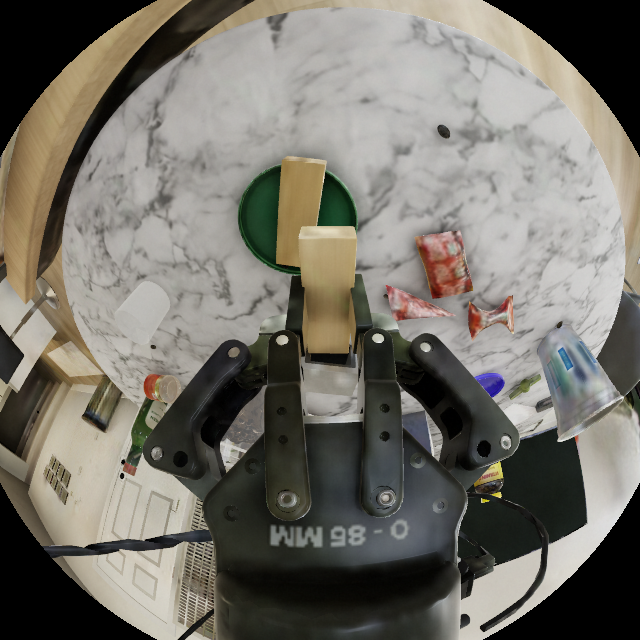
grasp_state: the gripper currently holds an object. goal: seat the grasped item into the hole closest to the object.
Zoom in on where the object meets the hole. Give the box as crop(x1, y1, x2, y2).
crop(260, 200, 440, 380)
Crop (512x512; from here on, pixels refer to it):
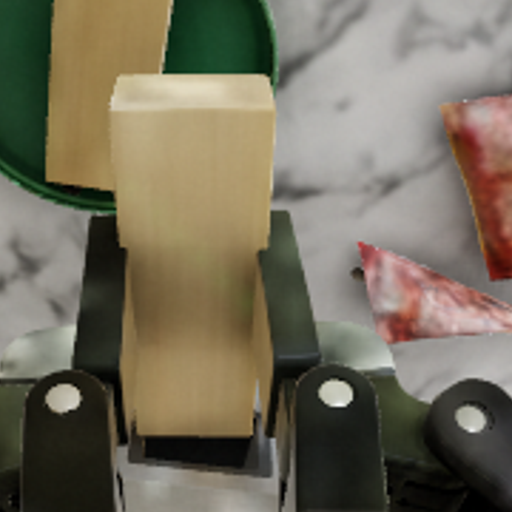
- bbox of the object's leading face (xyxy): [136, 388, 252, 437]
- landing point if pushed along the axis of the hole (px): x=192, y=425
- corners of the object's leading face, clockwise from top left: x=140, y=388, x=249, y=388, x=252, y=437, x=136, y=437
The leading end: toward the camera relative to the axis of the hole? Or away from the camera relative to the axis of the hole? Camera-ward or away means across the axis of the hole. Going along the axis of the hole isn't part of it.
away
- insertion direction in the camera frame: [-0.09, 0.72, 0.69]
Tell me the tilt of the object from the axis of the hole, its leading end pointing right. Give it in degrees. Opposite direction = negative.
7
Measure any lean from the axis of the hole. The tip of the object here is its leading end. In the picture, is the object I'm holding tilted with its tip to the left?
No
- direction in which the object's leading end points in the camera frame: [0.03, 0.73, 0.69]
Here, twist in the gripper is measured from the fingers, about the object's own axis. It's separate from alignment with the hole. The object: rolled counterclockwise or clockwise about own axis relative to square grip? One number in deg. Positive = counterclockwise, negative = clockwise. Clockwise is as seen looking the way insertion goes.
-2
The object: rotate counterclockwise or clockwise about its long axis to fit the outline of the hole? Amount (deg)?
clockwise, 2°
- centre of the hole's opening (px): x=201, y=436
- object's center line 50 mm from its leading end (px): x=193, y=224
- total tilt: 7°
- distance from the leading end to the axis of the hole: 4 mm
